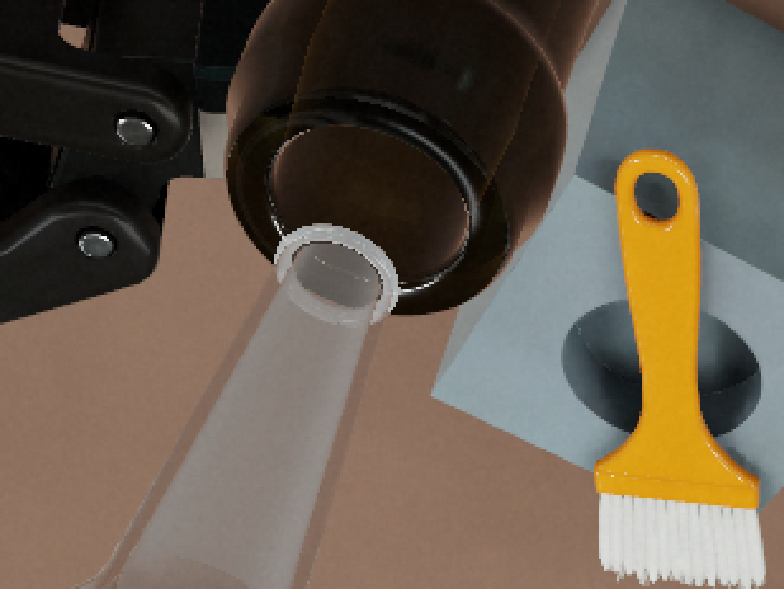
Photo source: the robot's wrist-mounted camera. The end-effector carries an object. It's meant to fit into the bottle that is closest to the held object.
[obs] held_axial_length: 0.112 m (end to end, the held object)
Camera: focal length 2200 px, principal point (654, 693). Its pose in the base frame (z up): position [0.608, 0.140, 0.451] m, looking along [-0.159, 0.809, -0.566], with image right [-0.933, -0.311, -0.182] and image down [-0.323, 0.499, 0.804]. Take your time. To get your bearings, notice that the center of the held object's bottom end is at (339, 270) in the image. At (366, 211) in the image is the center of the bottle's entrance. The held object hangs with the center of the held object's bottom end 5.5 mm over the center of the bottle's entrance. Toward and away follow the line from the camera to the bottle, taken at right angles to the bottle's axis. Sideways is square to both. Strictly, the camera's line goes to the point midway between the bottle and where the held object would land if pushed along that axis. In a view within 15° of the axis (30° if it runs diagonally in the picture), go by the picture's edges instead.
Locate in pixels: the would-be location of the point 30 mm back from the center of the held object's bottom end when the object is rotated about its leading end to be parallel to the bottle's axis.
(250, 506)

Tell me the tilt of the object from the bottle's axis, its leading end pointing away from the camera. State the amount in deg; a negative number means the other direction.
1

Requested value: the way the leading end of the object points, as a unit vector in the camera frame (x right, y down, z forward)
[0.20, -0.79, 0.58]

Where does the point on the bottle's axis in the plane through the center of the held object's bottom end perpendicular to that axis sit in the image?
(351, 251)

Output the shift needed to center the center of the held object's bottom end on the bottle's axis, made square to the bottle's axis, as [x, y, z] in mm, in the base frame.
[-0.6, -3.1, 0.0]

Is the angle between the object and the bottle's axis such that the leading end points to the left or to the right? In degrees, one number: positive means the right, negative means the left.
2

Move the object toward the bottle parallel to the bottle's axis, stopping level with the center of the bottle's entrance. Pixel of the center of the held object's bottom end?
(354, 231)

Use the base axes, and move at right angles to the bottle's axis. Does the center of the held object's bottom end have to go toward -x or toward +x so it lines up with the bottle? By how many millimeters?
-x, 1 mm

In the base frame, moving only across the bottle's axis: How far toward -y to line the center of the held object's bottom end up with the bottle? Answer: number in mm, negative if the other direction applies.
3

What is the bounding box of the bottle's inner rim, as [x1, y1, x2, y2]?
[265, 129, 467, 288]

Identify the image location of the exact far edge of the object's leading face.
(324, 311)

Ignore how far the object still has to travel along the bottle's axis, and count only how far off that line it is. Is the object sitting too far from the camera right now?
Yes

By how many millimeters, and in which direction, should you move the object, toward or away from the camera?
3 mm toward the camera

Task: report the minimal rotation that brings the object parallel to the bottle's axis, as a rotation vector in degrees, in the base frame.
[-1, -2, 0]
